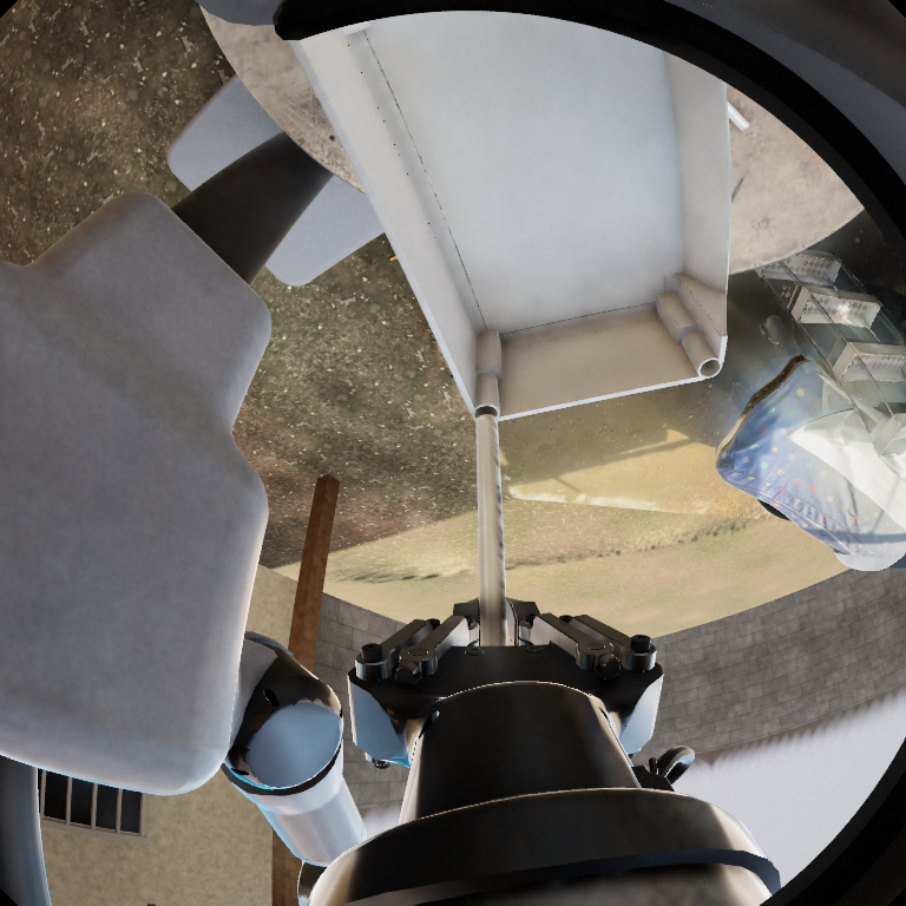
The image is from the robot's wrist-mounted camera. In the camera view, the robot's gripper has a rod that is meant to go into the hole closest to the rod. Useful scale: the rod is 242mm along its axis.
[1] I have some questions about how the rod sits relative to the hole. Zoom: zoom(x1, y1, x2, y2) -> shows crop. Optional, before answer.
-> zoom(430, 370, 550, 490)
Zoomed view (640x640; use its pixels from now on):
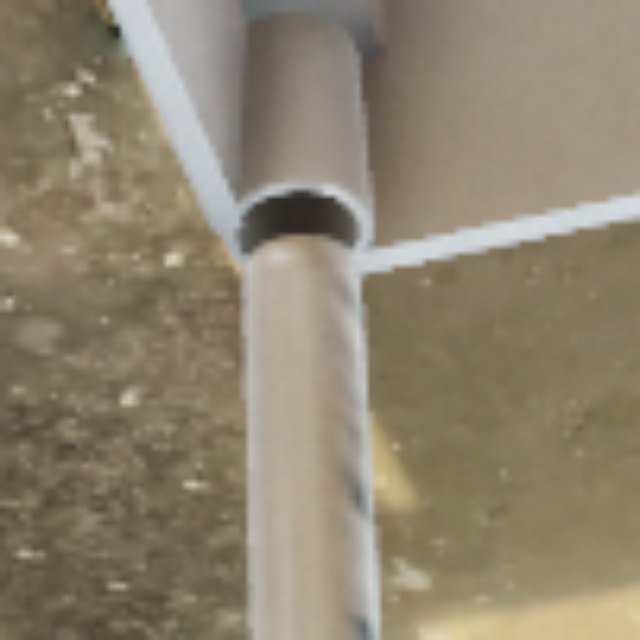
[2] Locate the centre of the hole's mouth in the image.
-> (298,233)
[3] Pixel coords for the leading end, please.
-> (301,269)
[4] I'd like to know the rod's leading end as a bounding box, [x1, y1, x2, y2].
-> [243, 233, 359, 304]
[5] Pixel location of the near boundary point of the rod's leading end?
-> (299,233)
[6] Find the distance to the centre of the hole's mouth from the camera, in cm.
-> 28.4 cm
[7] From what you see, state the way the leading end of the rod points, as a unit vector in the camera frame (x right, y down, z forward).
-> [0.01, -0.83, 0.55]
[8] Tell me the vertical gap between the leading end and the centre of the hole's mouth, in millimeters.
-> 2.6
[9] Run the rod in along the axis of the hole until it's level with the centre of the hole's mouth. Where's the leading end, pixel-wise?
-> (300,254)
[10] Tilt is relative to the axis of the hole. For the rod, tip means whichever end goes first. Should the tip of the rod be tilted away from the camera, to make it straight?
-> Yes
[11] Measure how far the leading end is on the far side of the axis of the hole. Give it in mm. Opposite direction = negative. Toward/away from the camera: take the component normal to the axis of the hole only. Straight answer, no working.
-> 3.8
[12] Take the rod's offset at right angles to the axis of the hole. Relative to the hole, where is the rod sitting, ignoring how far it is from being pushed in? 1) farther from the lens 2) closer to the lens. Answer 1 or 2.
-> 1
